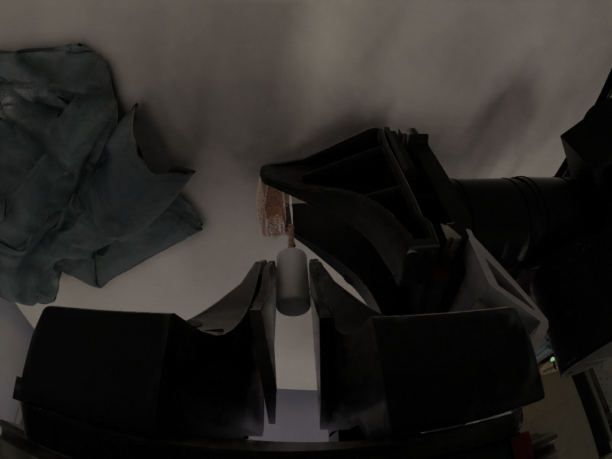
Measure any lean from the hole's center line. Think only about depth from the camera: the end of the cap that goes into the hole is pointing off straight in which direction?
Away from the camera
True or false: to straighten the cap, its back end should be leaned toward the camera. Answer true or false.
false
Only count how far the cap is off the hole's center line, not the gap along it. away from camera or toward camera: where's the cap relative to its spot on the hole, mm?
toward camera, 8.2 mm
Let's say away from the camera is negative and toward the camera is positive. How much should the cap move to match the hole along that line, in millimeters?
-8.2 mm
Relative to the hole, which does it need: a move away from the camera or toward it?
away
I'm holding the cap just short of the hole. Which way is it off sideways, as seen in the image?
Right.
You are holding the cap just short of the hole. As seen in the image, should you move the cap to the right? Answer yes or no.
No
